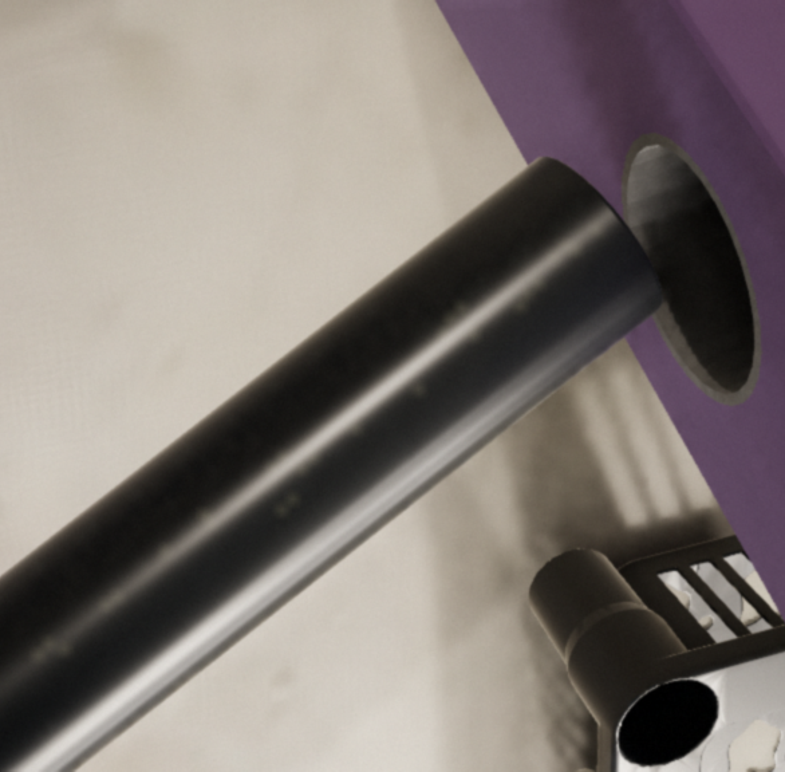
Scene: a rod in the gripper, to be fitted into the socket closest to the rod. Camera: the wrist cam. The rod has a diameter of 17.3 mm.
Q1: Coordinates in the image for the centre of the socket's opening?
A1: (687, 270)

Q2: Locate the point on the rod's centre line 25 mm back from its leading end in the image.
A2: (380, 404)

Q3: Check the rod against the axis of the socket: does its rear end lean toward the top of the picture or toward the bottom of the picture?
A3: down

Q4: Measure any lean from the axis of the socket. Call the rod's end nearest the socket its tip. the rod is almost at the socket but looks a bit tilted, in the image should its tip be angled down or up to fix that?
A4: its tip should be angled down.

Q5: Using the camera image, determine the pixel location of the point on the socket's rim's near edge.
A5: (738, 255)

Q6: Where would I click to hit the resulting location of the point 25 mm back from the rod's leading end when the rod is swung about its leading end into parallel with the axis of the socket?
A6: (338, 322)

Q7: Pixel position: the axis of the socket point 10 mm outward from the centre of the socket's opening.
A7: (584, 306)

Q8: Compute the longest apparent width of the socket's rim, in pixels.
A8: 260

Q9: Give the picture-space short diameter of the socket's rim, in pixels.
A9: 98

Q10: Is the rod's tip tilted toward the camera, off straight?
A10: Yes.

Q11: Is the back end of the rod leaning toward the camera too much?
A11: No

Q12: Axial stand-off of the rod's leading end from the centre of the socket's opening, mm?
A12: 6.4 mm

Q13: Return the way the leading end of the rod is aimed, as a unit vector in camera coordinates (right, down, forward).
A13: [0.79, -0.61, 0.07]

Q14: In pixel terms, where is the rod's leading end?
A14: (598, 233)

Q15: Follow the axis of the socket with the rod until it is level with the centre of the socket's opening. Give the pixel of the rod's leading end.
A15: (663, 211)

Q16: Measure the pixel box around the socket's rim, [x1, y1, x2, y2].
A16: [627, 145, 754, 392]

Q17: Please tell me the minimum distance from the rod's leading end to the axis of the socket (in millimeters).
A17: 5.8
